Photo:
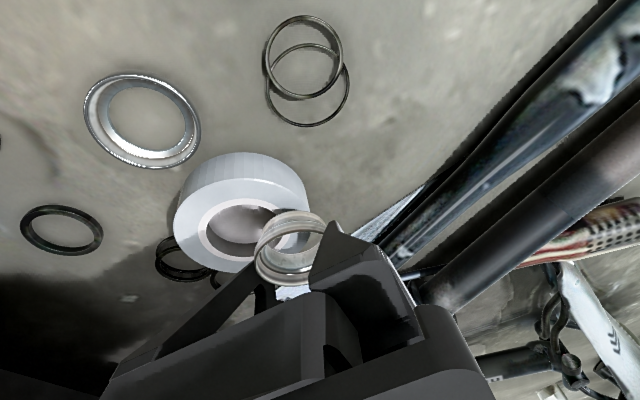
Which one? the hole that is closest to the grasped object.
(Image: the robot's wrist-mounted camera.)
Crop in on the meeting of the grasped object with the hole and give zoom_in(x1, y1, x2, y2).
zoom_in(80, 60, 410, 390)
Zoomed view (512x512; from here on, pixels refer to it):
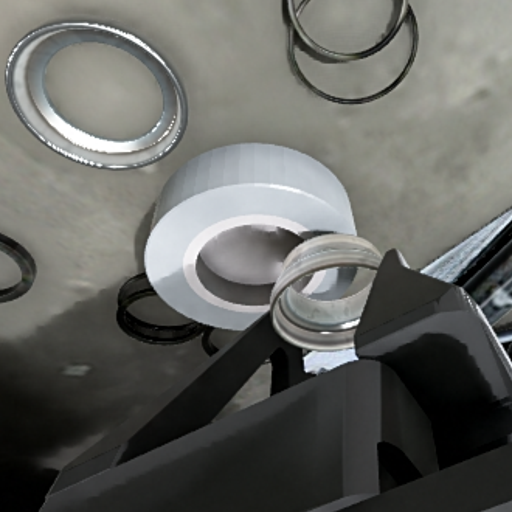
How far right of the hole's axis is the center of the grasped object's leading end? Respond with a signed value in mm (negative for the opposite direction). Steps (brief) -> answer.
Leading end at (332, 270), hole at (257, 268)
Gap along the axis ≈ 10.5 mm
Pushed straight in, it lands at (329, 248)
Its miss has a component of 73.3 px right
Scale that way ≈ 2.91 px/mm
Offset = 73.3 / 2.91 = 25.2 mm
Final answer: 25.2
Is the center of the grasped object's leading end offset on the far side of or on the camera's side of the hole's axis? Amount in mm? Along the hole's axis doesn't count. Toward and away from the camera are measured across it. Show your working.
Leading end at (332, 270), hole at (257, 268)
Gap along the axis ≈ 10.5 mm
Pushed straight in, it lands at (329, 248)
Its miss has a component of 13.5 px towards the camera
Scale that way ≈ 2.02 px/mm
Offset = 13.5 / 2.02 = 6.7 mm
Final answer: Camera's side, 6.7 mm
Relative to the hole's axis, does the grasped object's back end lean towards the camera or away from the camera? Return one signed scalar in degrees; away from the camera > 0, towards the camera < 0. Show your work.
If it were straight, the grasped object would be seen about 47° from end-on
It's seen about 47° from end-on
Its back end leans 47 - 47 = 0°
Final answer: 0
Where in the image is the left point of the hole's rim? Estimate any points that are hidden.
(196, 273)
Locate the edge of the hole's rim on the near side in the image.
(251, 224)
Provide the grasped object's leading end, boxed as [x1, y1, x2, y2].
[281, 232, 382, 303]
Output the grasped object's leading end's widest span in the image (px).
102 px
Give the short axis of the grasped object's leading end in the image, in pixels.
70 px
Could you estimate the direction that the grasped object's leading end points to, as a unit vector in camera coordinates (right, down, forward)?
[-0.17, -0.64, 0.75]
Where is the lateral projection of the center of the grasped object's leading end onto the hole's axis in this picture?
(257, 290)
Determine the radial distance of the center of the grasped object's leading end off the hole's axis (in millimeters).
26.1 mm
